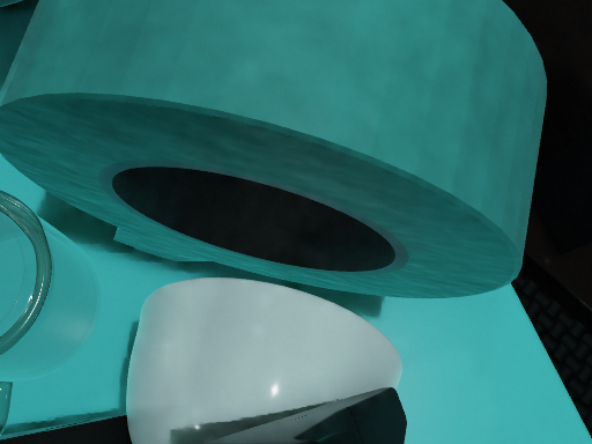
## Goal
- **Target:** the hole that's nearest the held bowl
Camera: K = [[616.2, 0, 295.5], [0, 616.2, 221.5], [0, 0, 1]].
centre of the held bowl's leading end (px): (269, 346)
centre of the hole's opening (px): (253, 227)
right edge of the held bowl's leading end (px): (396, 380)
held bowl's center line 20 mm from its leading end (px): (254, 408)
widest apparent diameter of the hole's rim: 292 px
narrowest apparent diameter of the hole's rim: 72 px
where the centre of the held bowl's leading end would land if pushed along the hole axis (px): (293, 253)
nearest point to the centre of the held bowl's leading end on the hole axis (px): (225, 329)
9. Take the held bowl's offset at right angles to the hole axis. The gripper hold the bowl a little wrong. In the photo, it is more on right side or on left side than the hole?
Right side
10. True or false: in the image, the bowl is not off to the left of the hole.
True
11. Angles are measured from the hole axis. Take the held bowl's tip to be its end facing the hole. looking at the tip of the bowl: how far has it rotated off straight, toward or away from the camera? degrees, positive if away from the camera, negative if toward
+19°
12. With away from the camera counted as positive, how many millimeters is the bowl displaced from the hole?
20 mm
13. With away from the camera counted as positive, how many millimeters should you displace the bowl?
-20 mm
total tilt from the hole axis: 19°
